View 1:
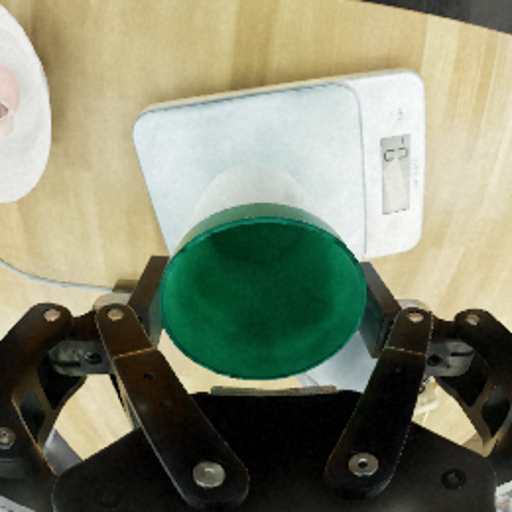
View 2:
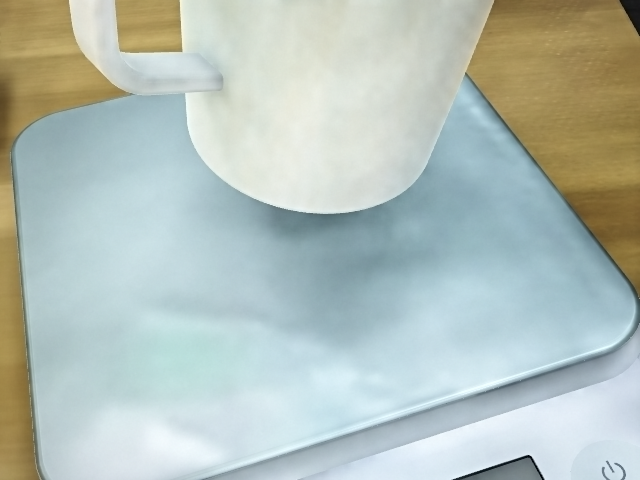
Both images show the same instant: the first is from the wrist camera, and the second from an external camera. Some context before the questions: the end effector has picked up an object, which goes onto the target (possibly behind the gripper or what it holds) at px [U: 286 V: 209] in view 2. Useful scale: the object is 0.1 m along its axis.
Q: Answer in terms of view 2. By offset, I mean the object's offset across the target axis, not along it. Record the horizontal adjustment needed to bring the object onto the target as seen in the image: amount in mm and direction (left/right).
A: 8.9 mm left
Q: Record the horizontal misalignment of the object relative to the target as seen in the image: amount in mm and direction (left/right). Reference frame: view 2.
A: 8.9 mm right
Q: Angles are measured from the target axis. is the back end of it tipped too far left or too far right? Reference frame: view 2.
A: right
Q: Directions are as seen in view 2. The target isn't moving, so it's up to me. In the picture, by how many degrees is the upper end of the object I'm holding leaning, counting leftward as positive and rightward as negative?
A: -11°
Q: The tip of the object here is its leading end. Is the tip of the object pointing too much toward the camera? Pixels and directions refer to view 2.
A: No
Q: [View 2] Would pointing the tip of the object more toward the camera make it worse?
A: No
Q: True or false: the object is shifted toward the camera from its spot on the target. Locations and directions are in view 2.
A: False
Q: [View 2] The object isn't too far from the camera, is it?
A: Yes, it is.
